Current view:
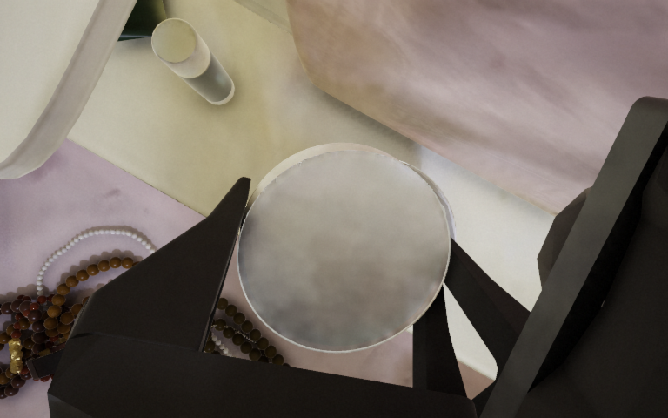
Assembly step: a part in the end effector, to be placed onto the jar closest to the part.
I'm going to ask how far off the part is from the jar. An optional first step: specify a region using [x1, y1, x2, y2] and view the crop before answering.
[160, 38, 540, 418]
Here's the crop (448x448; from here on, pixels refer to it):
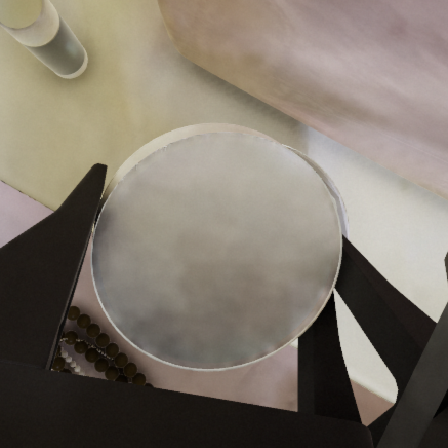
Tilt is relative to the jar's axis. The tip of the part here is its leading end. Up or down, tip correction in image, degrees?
Down 13.7°
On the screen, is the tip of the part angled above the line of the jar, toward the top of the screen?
Yes
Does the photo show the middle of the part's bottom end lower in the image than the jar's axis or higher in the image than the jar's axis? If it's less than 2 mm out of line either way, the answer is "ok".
higher
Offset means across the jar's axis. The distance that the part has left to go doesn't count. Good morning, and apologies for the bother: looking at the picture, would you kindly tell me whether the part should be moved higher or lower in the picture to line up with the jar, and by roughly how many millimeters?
Lower, by 2.6 mm
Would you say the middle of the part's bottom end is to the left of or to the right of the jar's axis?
left
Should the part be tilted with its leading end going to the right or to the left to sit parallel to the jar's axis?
right
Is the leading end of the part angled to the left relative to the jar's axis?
yes
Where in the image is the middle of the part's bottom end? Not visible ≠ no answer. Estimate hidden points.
(210, 238)
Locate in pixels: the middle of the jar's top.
(260, 238)
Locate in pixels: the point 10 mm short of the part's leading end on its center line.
(217, 251)
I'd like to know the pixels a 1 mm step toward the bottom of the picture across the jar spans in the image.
3.2
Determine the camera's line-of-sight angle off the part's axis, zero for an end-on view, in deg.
21.3
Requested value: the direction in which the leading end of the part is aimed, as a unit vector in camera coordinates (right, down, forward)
[-0.15, -0.26, 0.95]
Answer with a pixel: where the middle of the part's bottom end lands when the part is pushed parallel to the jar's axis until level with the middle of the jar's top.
(206, 230)
